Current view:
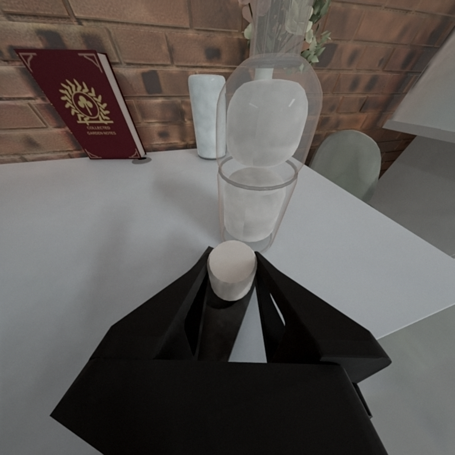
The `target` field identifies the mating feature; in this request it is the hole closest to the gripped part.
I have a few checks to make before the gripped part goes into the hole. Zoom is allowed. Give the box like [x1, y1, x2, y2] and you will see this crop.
[180, 220, 290, 330]
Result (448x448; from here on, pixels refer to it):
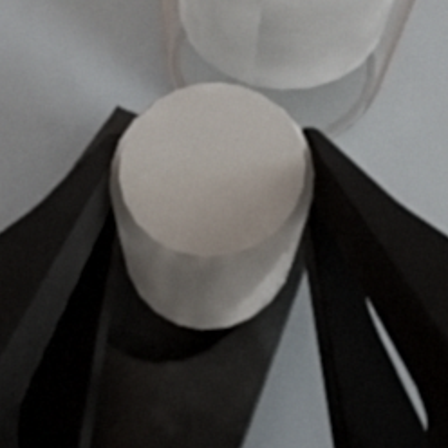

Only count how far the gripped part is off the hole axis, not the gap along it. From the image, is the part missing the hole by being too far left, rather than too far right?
No

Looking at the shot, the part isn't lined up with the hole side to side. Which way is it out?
Right
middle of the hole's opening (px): (168, 256)
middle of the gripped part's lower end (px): (209, 231)
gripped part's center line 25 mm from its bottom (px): (211, 173)
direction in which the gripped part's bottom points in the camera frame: [0.01, 0.69, 0.73]
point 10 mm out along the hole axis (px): (167, 238)
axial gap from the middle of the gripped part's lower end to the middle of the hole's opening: 14.0 mm
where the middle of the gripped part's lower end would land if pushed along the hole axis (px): (208, 257)
